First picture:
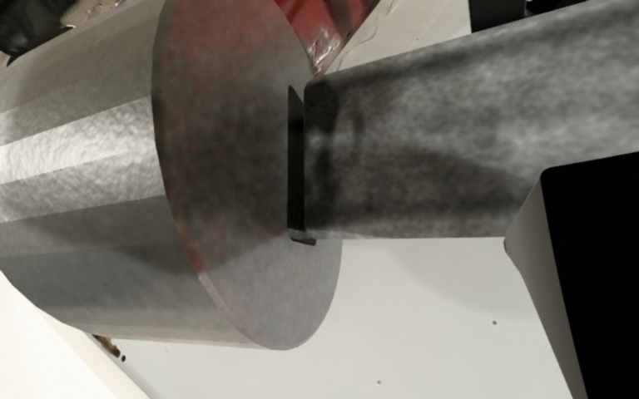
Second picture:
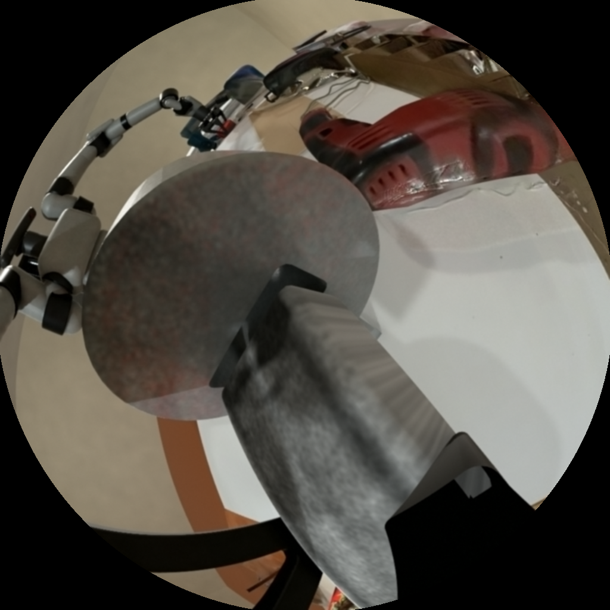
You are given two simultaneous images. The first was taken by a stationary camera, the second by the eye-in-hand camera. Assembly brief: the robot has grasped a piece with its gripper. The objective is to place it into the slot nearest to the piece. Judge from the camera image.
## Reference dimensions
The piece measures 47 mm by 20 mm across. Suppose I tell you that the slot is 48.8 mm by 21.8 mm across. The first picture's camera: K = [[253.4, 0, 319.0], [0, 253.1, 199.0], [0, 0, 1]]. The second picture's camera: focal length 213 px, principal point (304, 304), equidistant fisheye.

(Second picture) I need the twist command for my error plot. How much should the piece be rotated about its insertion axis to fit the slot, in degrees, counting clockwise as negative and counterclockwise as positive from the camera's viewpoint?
-7°
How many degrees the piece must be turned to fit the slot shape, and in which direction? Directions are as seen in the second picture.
7° clockwise
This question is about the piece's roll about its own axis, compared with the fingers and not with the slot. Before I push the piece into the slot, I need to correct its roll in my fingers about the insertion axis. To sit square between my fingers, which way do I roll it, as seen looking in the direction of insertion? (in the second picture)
Clockwise
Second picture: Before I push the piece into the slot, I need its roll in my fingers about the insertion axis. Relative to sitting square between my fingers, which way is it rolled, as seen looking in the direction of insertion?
Counterclockwise
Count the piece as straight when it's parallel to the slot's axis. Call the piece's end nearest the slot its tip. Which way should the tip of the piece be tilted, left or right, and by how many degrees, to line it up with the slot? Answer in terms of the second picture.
Left, 5 degrees
